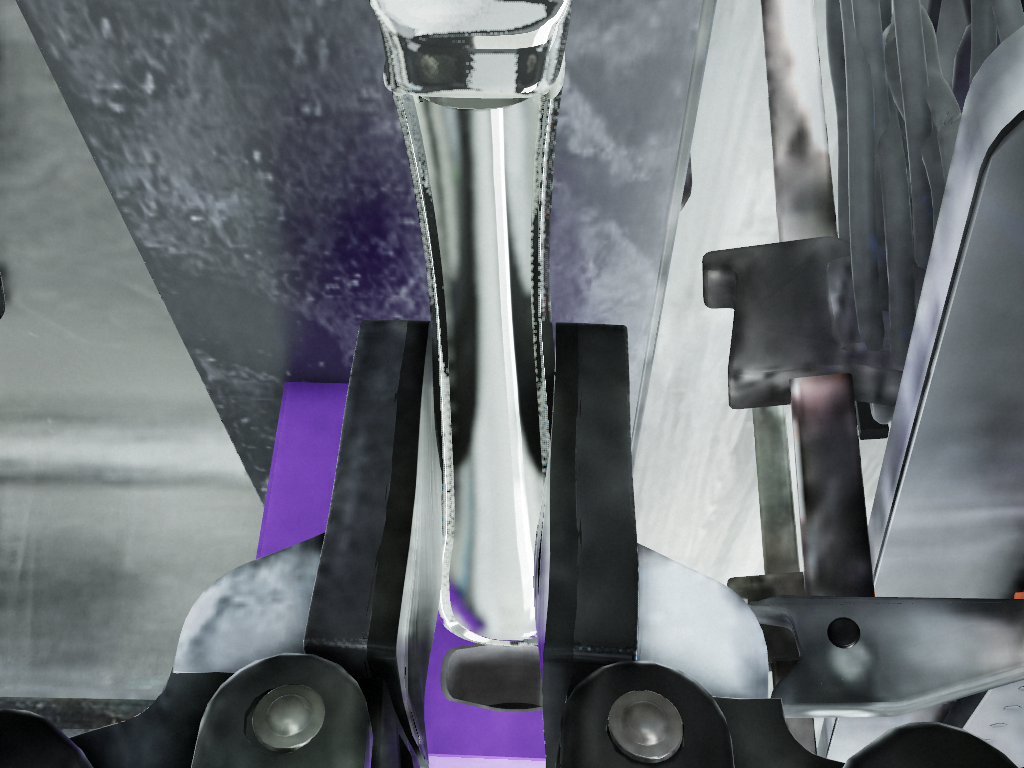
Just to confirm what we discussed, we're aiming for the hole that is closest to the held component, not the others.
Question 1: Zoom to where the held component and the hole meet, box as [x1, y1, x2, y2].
[310, 268, 810, 768]
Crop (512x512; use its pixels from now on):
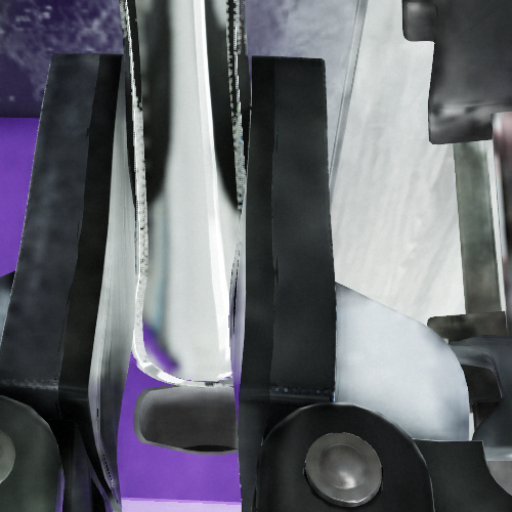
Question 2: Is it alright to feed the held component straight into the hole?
Yes. It's lined up and straight, so slide it straight in.
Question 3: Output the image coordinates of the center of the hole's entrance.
(207, 417)
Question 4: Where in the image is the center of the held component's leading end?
(202, 363)
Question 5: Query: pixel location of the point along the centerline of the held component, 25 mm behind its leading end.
(199, 294)
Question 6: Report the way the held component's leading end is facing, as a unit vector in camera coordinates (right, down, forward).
[0.01, 0.52, 0.86]
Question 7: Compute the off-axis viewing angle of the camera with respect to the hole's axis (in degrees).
16
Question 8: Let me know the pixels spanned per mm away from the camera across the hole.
6.1
